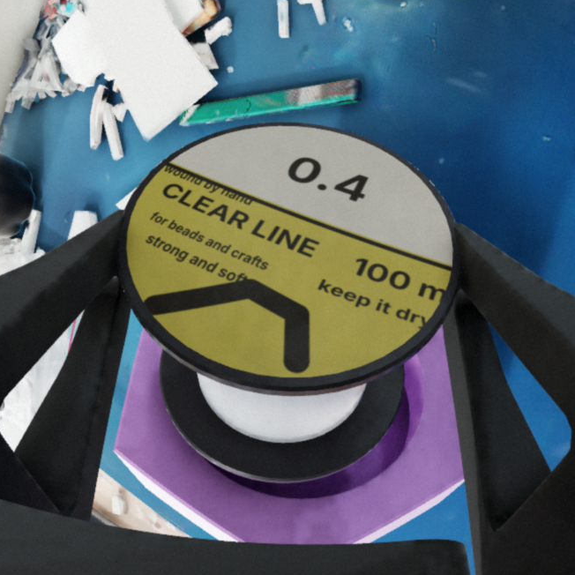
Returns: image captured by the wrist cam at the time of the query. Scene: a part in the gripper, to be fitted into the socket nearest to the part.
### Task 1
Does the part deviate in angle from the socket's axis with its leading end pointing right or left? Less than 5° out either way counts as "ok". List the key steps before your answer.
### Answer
Leading end at [282, 370]
50 mm back along its center line: [288, 269]
If it were straight, that would be at [284, 271]
The difference has a component of 4.2 px right
At about 4.73 px/mm, that's 4.2 / 4.73 = 0.9 mm
Its back end leans asin(0.9 / 50) = 1° that way, so its leading end points left
Final answer: ok

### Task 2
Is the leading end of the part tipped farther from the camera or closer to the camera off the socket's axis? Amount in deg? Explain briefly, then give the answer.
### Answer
If it were straight, the part would be seen about 25° from end-on
It's seen about 26° from end-on
Its back end leans 26 - 25 = 1° farther from the camera, so its leading end points closer to the camera
Final answer: 1° closer

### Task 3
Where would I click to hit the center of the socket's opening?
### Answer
[300, 381]

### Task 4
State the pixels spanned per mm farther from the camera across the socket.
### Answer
3.0

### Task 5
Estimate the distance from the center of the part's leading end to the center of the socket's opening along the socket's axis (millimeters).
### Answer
7.5

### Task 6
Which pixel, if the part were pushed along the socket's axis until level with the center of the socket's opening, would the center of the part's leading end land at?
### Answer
[282, 380]
